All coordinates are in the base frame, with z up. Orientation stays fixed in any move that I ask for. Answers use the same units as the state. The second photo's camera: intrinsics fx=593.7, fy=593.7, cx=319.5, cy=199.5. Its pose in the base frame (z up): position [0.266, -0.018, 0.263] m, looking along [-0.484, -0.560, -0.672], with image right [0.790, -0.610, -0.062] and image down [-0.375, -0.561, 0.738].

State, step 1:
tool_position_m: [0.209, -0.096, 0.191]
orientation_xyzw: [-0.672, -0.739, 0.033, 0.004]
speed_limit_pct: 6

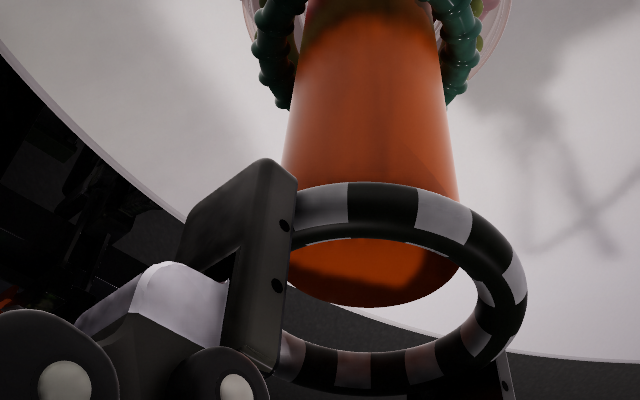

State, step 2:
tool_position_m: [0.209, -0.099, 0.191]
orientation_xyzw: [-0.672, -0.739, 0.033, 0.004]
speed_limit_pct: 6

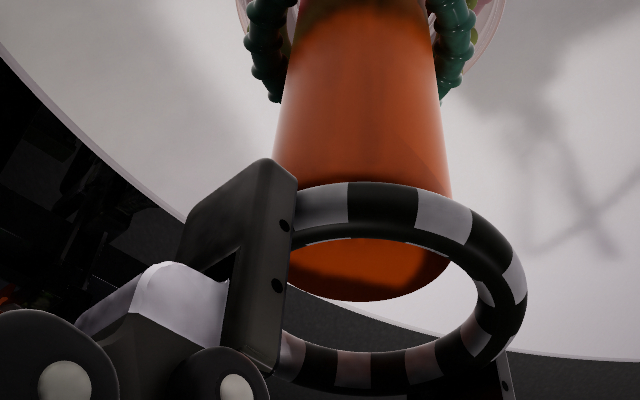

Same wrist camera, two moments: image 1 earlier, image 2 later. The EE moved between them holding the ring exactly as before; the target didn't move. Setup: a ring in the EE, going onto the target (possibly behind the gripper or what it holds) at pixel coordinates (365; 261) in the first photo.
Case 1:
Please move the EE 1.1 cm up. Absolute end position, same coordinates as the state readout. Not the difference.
[0.209, -0.099, 0.202]
